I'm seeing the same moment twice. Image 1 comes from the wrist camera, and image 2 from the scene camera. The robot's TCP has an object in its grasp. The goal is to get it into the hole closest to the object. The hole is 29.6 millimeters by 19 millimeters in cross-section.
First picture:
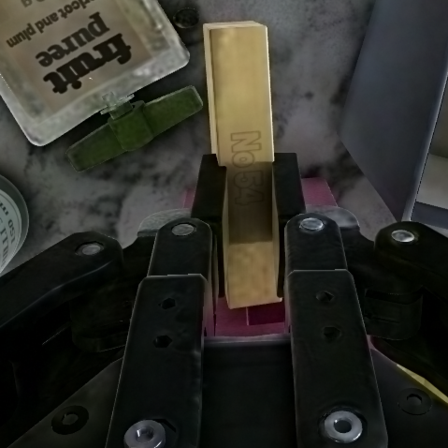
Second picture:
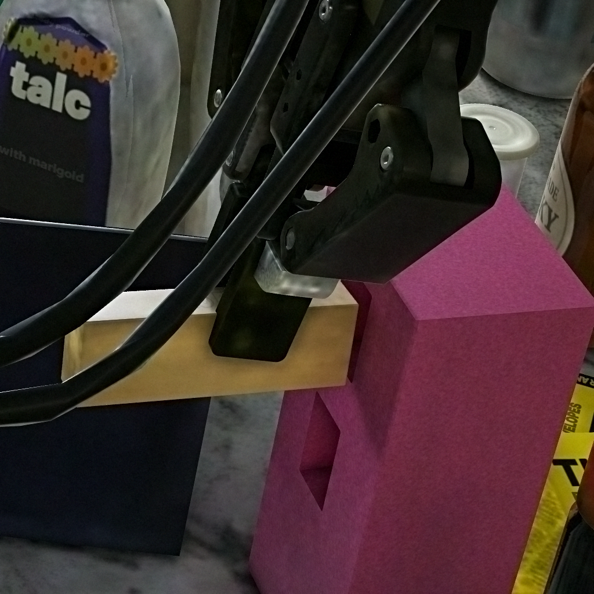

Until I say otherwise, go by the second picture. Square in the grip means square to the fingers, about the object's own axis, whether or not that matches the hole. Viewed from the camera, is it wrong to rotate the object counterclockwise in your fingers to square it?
Yes
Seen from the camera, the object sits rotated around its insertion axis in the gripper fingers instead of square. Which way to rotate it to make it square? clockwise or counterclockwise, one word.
clockwise
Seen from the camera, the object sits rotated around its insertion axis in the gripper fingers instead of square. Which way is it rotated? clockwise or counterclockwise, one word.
counterclockwise
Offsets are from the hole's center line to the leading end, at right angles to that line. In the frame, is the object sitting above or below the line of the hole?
Below
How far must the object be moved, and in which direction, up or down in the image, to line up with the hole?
3.1 mm up
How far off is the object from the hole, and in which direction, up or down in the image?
3.1 mm down
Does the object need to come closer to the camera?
No.
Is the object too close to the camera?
Yes.
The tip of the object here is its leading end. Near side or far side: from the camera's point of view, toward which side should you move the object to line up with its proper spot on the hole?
Far side
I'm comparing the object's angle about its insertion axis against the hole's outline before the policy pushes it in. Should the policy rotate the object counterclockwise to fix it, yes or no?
No.
